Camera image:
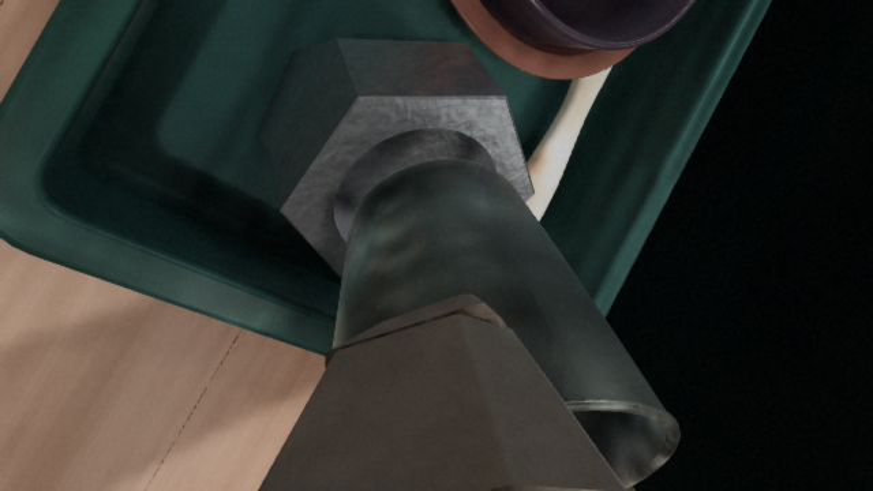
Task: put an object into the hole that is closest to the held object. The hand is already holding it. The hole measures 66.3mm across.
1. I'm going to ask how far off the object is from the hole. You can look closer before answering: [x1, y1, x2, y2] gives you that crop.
[190, 10, 600, 420]
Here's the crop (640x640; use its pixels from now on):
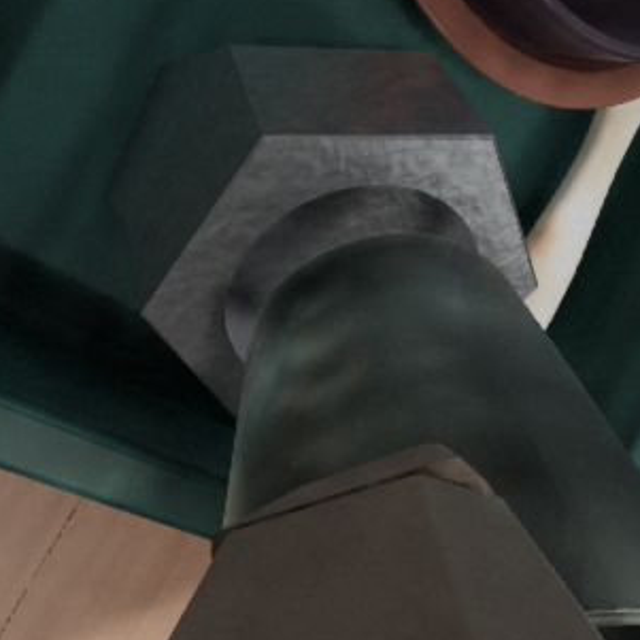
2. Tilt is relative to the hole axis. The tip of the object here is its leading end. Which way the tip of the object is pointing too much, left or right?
It points too much to the right.
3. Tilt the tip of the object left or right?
Left
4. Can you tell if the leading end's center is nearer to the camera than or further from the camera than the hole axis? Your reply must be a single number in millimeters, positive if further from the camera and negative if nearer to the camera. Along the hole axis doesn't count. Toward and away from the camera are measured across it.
-18.6
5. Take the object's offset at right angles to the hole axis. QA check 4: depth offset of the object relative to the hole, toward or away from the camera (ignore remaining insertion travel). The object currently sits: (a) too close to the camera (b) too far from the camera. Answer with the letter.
a
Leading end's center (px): (383,336)
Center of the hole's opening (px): (356,300)
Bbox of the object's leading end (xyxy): [250, 228, 511, 421]
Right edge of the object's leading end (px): (512,295)
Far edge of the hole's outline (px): (390,379)
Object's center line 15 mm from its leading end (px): (396,391)
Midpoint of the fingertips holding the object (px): (328,526)
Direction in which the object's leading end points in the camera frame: [-0.17, -0.73, 0.66]
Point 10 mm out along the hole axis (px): (367,327)
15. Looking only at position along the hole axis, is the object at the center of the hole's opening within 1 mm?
No
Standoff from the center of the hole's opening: 32.4 mm
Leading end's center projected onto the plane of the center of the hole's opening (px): (343,242)
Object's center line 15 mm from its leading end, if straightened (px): (406,388)
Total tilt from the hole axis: 7°
